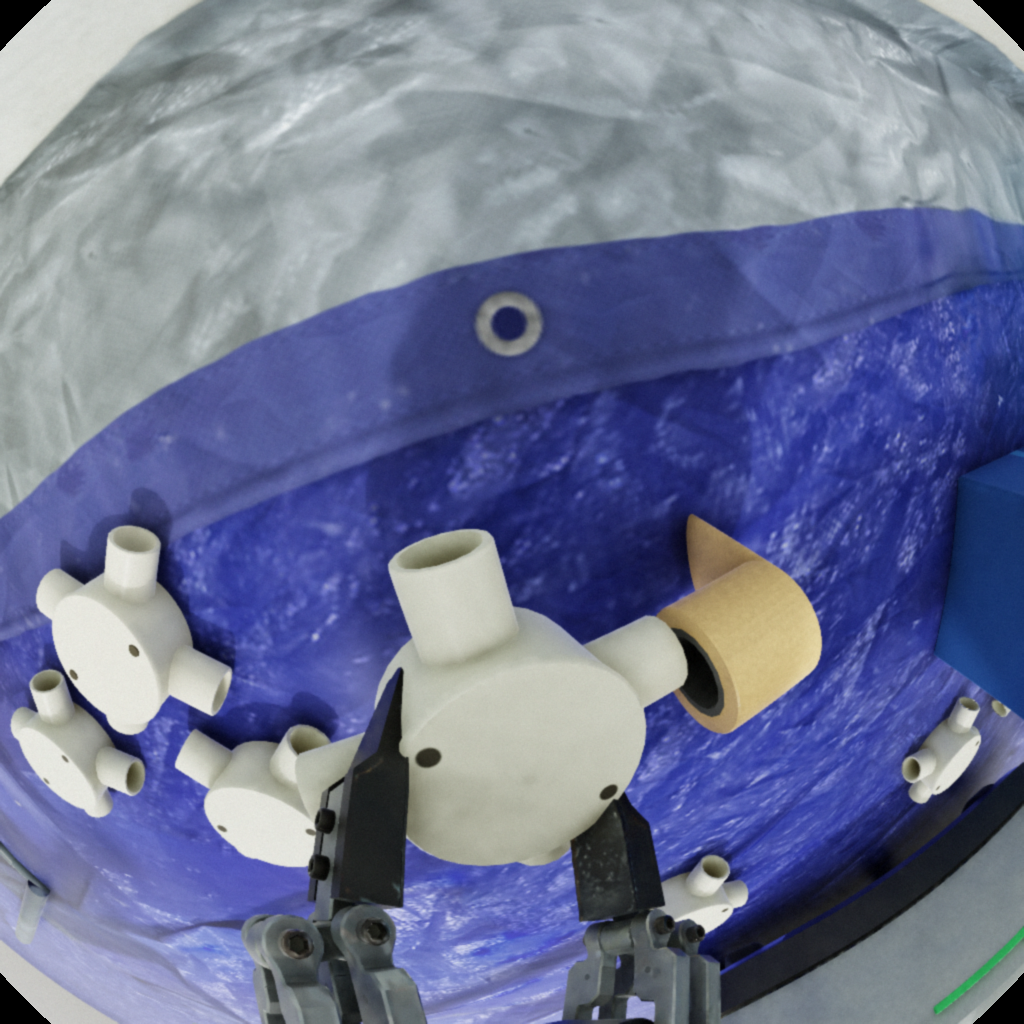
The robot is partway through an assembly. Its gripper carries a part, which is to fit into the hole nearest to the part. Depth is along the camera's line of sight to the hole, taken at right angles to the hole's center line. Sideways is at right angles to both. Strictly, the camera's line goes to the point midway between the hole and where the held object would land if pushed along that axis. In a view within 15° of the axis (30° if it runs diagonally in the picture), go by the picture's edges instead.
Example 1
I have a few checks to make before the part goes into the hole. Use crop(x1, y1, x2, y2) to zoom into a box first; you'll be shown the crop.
crop(380, 450, 830, 900)
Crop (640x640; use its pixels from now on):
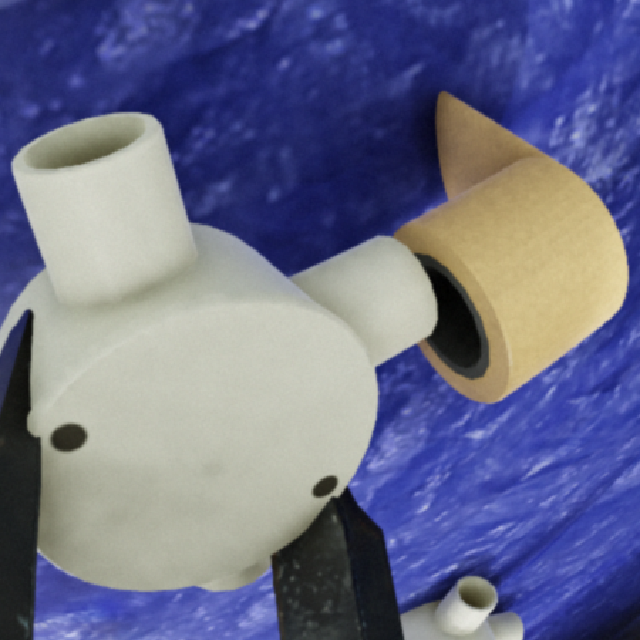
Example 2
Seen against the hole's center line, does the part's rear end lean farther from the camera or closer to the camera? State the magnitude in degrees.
4 degrees closer
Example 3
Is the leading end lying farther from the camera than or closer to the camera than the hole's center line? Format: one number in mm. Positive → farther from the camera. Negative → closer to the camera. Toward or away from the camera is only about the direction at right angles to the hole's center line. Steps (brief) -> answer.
Leading end at (402, 286), hole at (443, 317)
Gap along the axis ≈ 4.2 mm
Pushed straight in, it lands at (418, 277)
Its miss has a component of 2.7 px farther from the camera
Scale that way ≈ 1.89 px/mm
Offset = 2.7 / 1.89 = 1.4 mm
=> 1.4
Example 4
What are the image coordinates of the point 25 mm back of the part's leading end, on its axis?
(304, 337)
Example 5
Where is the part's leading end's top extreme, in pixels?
(376, 236)
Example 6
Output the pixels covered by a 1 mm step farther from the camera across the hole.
1.9
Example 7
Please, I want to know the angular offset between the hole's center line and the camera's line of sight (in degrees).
66
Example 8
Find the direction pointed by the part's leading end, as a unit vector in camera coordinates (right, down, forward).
[0.91, -0.31, 0.28]
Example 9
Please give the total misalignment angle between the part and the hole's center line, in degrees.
4
